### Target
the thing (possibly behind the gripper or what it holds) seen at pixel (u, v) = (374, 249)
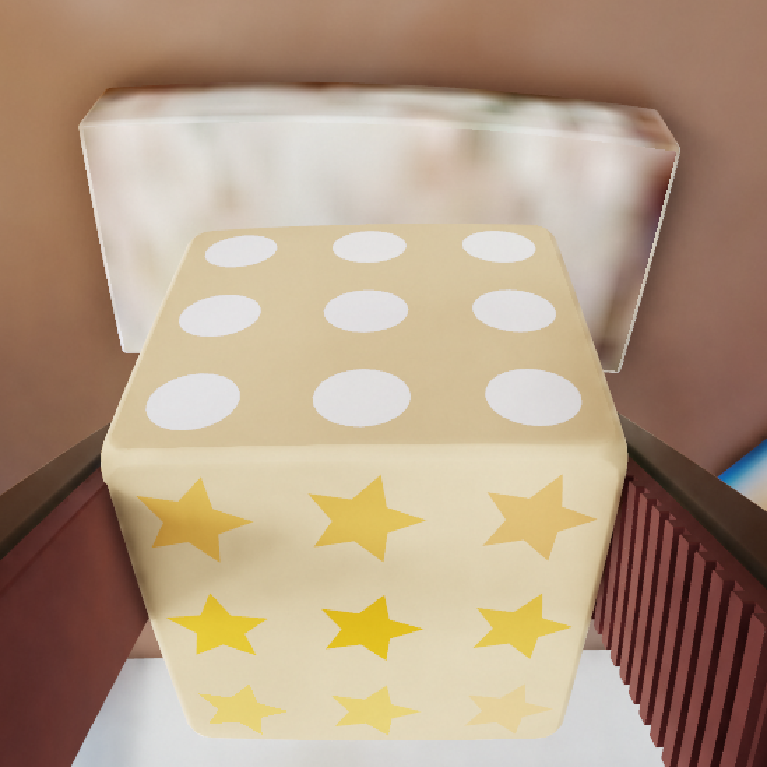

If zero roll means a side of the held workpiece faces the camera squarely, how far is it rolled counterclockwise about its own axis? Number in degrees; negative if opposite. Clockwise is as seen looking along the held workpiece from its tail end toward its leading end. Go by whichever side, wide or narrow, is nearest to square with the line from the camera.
3
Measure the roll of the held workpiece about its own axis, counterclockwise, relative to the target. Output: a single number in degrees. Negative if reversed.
3
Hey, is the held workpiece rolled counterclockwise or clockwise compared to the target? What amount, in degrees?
counterclockwise, 3°
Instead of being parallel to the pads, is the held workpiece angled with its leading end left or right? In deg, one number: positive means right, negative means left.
1
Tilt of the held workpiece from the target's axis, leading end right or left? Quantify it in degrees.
0°
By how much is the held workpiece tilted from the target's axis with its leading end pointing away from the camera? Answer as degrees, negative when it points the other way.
6
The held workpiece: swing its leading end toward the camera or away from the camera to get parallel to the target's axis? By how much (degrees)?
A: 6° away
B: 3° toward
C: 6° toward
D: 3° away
C
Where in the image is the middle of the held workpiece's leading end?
[375, 369]
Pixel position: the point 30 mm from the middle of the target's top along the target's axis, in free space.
[370, 338]
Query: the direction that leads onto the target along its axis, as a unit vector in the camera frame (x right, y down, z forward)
[0.03, -0.78, 0.63]
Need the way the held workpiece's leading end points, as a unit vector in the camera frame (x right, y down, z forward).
[0.02, -0.71, 0.71]
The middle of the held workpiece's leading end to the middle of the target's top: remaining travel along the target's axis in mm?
38.1 mm
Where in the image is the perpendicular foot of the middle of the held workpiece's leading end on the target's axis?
[368, 367]
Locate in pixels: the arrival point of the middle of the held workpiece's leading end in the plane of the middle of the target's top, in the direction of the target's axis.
[380, 251]
